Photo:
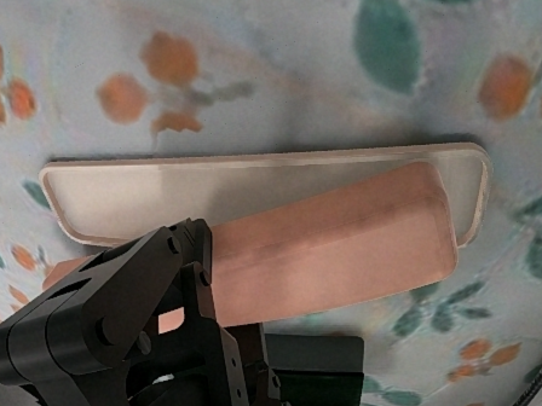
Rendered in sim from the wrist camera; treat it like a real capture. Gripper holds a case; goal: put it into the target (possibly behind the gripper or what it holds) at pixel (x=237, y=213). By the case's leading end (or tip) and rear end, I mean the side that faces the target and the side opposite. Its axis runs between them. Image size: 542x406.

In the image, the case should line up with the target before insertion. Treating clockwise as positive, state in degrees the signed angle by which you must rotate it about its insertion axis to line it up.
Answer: +17°
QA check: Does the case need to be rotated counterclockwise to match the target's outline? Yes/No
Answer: No
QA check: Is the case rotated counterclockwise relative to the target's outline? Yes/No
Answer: Yes
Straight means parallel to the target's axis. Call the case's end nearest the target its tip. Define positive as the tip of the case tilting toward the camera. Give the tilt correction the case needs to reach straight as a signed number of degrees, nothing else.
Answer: 4
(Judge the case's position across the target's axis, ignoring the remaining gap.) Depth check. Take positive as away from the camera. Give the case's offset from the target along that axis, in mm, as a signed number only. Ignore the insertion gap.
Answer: +27.8
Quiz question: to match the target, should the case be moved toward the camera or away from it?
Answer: Toward it
